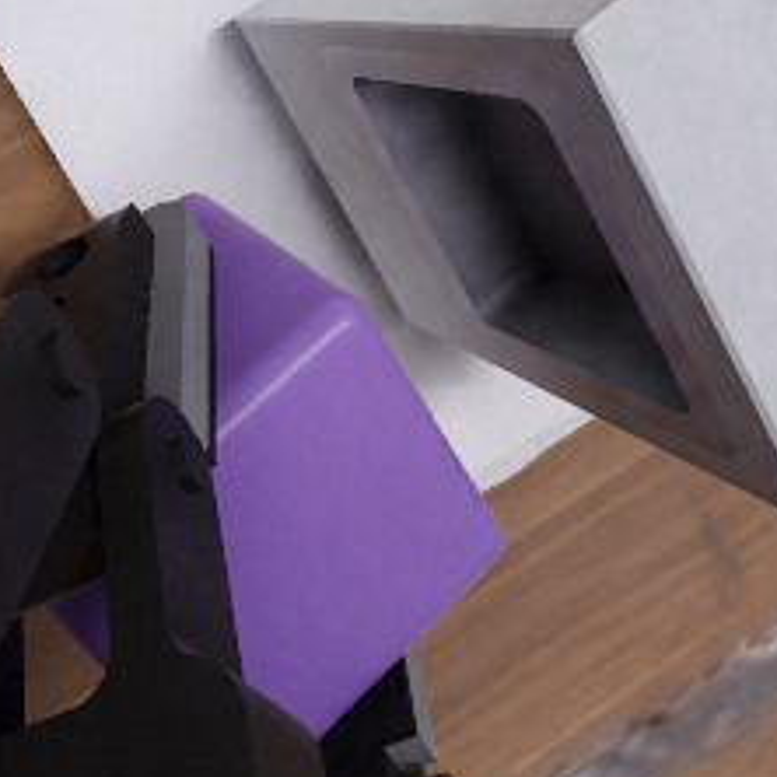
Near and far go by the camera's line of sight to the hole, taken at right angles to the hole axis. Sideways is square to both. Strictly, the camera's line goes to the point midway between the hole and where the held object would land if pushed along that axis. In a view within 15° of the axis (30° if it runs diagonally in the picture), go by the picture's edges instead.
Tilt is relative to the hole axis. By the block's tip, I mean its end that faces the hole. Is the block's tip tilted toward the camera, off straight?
Yes.
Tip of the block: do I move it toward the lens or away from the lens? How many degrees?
Away from the lens, 2.8°
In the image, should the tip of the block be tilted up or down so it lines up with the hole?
down
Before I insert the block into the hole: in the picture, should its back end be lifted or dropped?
Lifted
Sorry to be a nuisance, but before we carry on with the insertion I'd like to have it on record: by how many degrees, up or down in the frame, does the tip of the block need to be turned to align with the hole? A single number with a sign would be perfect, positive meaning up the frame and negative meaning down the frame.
-3.4°
